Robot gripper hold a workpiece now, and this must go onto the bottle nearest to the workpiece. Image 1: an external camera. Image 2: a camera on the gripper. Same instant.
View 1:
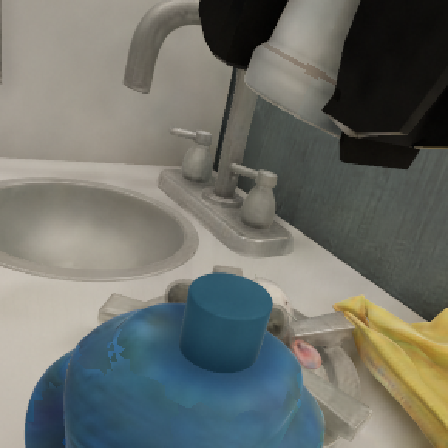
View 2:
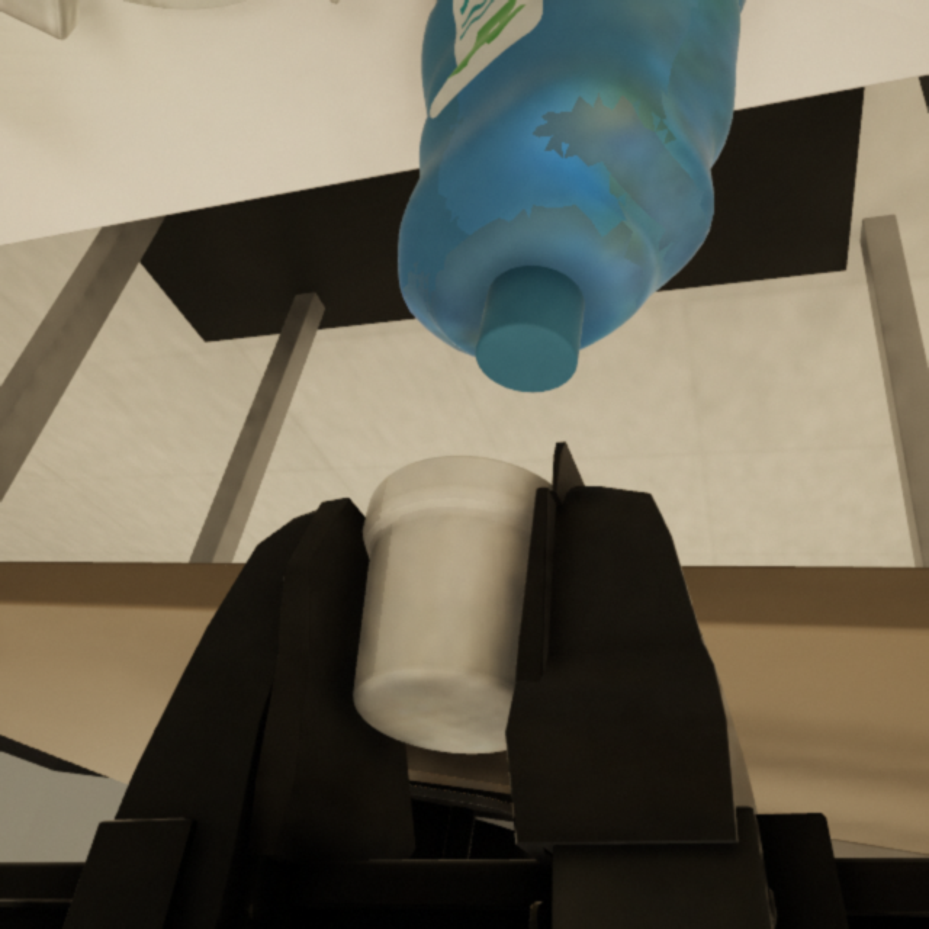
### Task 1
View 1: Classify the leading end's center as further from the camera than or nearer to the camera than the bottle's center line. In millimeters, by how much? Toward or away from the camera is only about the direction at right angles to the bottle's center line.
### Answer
further, 5.8 mm
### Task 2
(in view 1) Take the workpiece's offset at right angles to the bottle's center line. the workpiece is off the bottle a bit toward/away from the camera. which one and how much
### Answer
away, 5.8 mm
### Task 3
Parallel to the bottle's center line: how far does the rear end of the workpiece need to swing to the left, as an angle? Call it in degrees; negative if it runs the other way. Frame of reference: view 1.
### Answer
9
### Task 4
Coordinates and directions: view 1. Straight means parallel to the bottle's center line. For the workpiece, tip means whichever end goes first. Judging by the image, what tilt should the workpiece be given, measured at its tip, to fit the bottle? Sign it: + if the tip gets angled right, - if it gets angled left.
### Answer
9°
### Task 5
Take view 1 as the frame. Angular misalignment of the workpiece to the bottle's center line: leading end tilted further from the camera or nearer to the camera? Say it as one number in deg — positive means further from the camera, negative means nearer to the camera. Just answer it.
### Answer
-1
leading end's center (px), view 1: (315, 116)
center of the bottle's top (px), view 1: (232, 293)
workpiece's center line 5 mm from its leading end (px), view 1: (328, 86)
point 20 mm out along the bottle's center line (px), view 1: (258, 190)
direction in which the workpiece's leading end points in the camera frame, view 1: [-0.43, 0.81, 0.41]
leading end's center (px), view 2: (472, 523)
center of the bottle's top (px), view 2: (525, 361)
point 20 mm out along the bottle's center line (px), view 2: (507, 472)
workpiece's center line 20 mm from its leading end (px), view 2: (451, 680)
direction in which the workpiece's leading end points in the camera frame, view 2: [0.11, -0.74, 0.66]
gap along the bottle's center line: 32.6 mm
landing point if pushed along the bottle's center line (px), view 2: (509, 323)
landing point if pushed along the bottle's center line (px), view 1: (265, 286)
